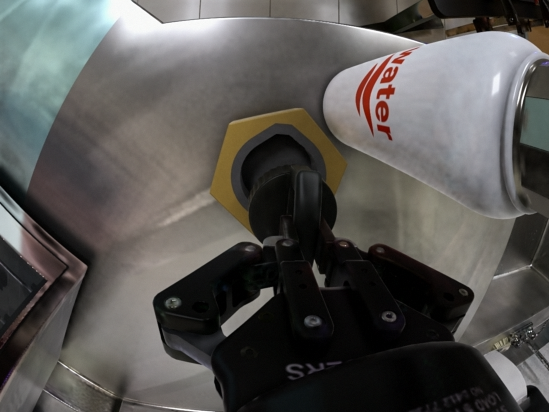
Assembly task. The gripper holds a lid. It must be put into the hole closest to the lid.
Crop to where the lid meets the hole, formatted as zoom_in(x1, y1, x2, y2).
zoom_in(170, 60, 380, 270)
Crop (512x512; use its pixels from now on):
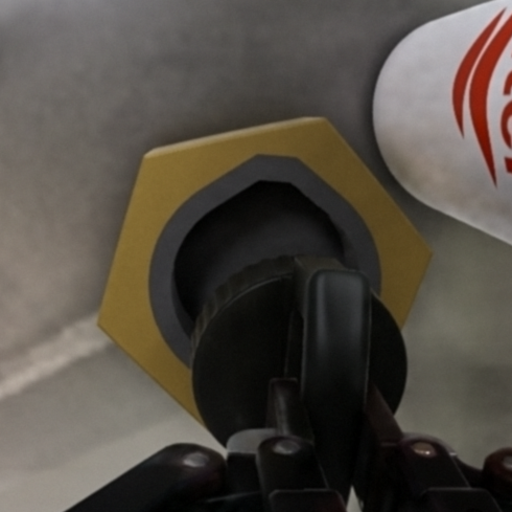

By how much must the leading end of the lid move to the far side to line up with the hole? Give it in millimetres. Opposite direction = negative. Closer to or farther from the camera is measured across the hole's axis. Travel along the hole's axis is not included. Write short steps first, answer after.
Leading end at (292, 354), hole at (266, 287)
Gap along the axis ≈ 27.2 mm
Pushed straight in, it lands at (282, 327)
Its miss has a component of 43.9 px to the far side
Scale that way ≈ 2.55 px/mm
Offset = 43.9 / 2.55 = 17.2 mm
Answer: -17.2

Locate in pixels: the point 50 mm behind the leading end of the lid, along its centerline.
(318, 423)

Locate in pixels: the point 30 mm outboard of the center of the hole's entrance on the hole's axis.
(275, 311)

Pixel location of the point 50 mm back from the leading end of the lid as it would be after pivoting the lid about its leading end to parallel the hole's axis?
(317, 423)
